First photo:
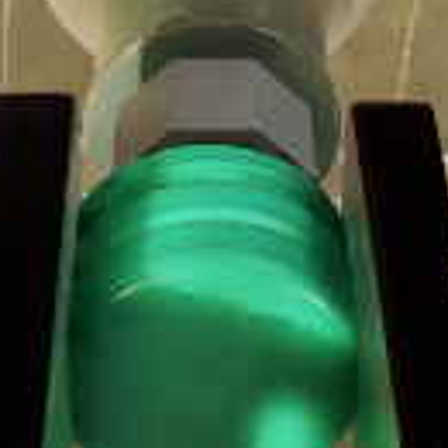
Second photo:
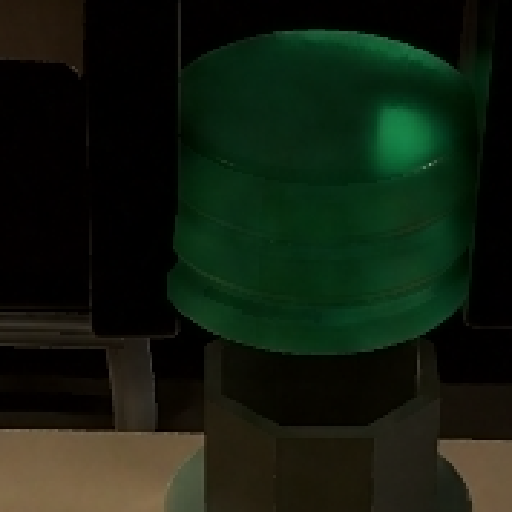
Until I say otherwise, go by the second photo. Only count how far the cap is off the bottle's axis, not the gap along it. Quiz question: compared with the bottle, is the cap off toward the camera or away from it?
Away from it
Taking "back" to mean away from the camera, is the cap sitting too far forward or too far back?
too far back
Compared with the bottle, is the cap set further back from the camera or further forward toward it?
Further back
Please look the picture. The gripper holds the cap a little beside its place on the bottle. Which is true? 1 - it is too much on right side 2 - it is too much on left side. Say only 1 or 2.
2
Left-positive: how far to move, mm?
-0.8 mm
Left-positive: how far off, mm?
0.8 mm
